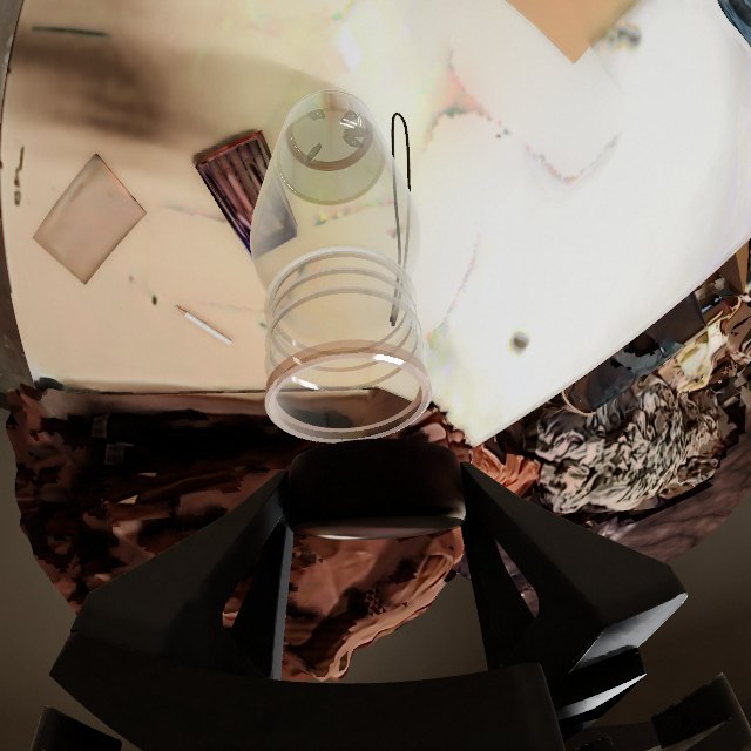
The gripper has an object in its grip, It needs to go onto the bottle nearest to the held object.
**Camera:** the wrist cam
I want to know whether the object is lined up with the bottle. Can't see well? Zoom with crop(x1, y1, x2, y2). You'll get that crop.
crop(160, 310, 500, 650)
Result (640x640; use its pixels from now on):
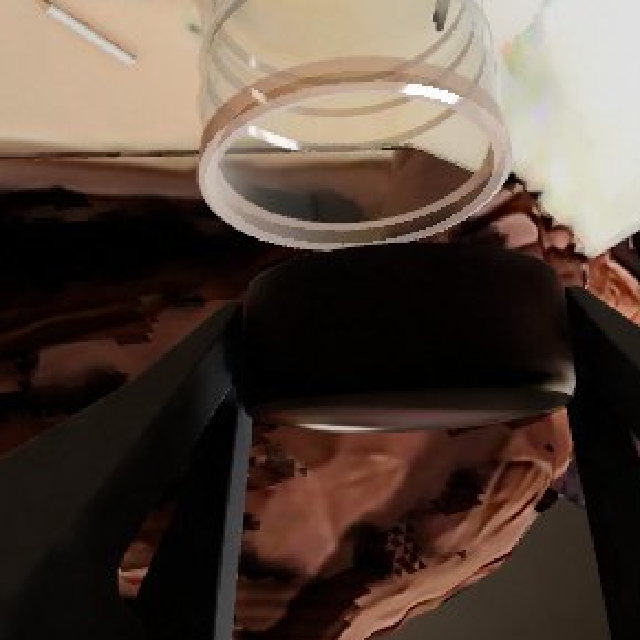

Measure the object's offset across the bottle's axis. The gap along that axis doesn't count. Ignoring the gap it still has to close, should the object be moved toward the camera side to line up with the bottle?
Yes

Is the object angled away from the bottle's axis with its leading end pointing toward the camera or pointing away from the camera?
Toward

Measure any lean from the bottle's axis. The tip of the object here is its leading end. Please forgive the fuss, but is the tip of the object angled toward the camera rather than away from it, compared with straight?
Yes

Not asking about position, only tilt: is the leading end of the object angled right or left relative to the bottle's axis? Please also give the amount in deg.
Right, 4°

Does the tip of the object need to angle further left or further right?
Further left
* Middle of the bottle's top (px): (356, 185)
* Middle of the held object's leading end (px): (403, 298)
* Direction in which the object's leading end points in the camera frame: [-0.05, -0.85, 0.52]
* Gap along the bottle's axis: 9 mm
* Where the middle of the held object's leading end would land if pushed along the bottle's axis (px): (397, 248)
